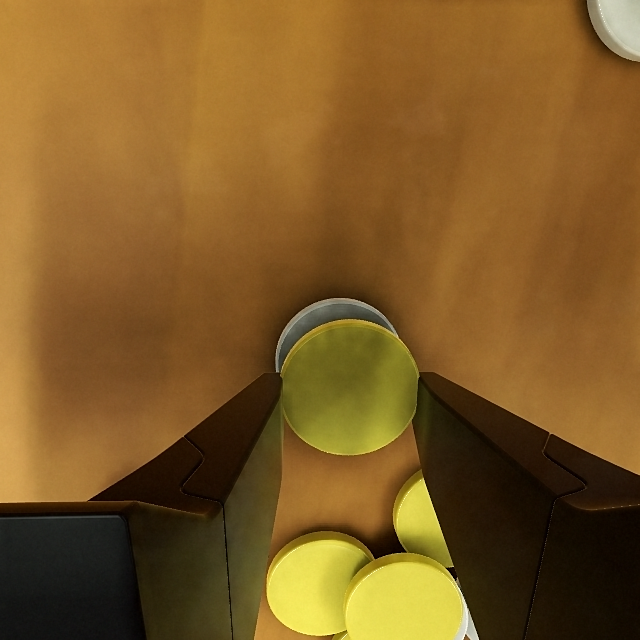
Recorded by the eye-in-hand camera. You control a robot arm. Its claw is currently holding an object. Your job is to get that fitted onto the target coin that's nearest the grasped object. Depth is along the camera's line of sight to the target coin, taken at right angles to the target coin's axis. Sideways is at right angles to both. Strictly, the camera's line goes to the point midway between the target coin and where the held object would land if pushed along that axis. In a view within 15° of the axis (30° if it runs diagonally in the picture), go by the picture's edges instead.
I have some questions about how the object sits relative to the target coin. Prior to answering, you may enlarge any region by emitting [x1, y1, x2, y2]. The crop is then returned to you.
[210, 220, 490, 500]
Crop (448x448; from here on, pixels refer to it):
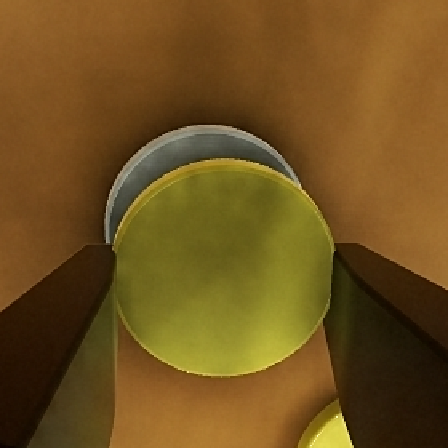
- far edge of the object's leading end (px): (257, 357)
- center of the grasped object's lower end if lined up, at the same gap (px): (216, 252)
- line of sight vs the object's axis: 22.9 degrees

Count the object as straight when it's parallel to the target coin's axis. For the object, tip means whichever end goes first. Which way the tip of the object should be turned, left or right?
It should be turned to the left.

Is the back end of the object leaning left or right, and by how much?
Left, 3.7°
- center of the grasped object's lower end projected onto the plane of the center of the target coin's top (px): (213, 241)

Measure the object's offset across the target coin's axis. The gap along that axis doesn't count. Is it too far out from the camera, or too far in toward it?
Too far out from the camera, 1.8 mm.

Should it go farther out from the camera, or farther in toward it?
Farther in toward the camera, 1.8 mm.
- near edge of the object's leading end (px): (184, 164)
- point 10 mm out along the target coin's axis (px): (217, 256)
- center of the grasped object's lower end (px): (221, 264)
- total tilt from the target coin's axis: 3.7 degrees
